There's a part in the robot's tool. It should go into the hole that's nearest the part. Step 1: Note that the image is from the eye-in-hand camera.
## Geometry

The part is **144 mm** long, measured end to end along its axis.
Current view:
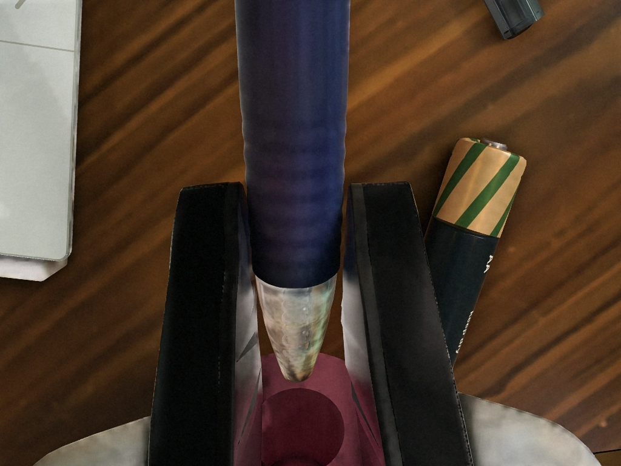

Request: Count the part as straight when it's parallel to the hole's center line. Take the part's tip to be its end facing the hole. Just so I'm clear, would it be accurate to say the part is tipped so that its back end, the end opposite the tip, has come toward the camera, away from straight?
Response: No
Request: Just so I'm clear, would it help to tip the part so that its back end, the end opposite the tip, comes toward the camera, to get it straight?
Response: Yes
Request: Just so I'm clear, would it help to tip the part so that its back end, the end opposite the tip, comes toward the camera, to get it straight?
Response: Yes
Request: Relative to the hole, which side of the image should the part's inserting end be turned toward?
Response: Left
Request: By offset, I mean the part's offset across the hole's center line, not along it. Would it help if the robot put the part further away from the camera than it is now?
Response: No
